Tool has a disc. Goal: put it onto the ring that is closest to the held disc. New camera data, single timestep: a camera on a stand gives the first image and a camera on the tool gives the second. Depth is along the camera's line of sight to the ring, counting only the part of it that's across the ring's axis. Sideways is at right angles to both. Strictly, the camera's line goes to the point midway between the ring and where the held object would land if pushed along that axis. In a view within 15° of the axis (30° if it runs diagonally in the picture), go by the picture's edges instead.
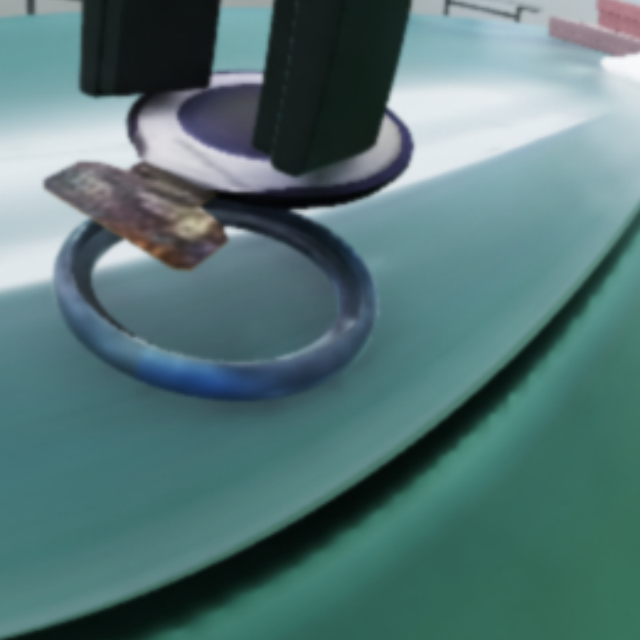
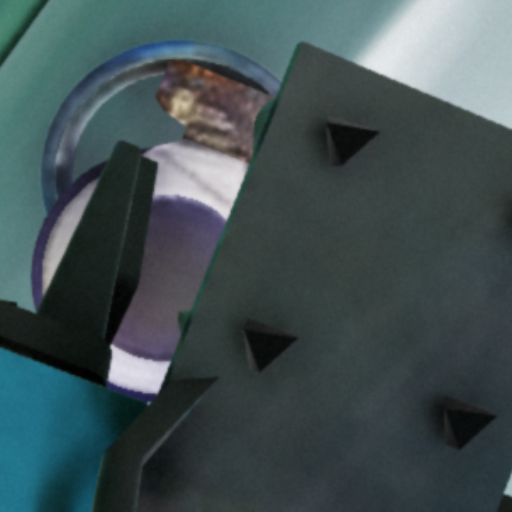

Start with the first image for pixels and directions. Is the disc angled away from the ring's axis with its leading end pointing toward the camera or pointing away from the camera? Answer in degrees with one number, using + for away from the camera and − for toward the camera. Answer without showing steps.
+7
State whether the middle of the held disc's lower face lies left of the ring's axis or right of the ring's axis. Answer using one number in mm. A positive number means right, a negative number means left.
+1.3
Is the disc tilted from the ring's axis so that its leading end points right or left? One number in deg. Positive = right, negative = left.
+2
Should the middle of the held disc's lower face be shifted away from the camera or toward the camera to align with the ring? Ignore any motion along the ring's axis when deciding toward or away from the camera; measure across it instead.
Toward
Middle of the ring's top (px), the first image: (220, 259)
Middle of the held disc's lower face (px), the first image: (244, 149)
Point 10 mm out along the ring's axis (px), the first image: (229, 197)
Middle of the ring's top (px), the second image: (179, 182)
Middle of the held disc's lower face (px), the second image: (179, 237)
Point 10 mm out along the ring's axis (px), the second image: (181, 201)
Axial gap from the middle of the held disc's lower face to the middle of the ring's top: 15.8 mm
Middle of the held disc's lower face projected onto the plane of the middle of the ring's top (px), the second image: (176, 204)
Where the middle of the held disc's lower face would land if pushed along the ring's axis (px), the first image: (231, 247)
